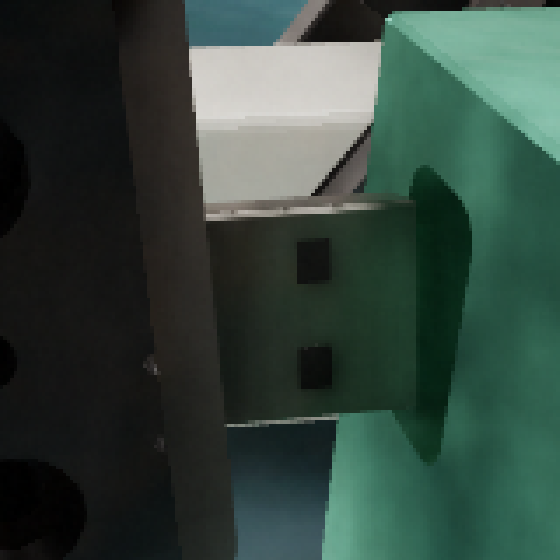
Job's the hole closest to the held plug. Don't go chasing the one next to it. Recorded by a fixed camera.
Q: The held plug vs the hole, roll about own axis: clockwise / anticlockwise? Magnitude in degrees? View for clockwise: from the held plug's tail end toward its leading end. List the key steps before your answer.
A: Across its leading end, its midline runs from (400, 194) to (401, 398)
Matched to the hole, that would run from (413, 203) to (390, 386)
So it's rolled about 17° anticlockwise
=> 17° anticlockwise
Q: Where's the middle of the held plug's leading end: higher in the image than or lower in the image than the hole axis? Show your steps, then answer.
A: Leading end at (401, 298), hole at (425, 316)
Gap along the axis ≈ 0.3 mm
Pushed straight in, it lands at (406, 297)
Its miss has a component of 19.6 px toward the top of the picture
Scale that way ≈ 17.76 px/mm
Offset = 19.6 / 17.76 = 1.1 mm
=> higher
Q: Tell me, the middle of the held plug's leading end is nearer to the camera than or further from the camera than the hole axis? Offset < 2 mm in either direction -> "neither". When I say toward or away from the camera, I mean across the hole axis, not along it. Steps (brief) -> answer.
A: Leading end at (401, 298), hole at (425, 316)
Gap along the axis ≈ 0.3 mm
Pushed straight in, it lands at (406, 297)
Its miss has a component of 17.8 px further from the camera
Scale that way ≈ 6.75 px/mm
Offset = 17.8 / 6.75 = 2.6 mm
=> further
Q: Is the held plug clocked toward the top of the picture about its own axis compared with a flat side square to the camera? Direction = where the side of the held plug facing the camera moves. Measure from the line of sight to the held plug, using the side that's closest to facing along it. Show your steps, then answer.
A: Across its leading end, its midline runs from (400, 194) to (401, 398)
Square to the camera, that would run from (391, 194) to (411, 402)
So it's rolled about 13° toward the bottom of the picture
=> no
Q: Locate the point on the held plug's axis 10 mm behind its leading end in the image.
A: (232, 311)
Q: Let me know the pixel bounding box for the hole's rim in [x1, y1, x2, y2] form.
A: [382, 151, 478, 482]
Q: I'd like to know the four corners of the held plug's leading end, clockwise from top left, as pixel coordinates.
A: (385, 189), (416, 199), (417, 409), (387, 388)
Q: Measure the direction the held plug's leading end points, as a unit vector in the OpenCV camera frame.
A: [0.99, -0.07, 0.14]
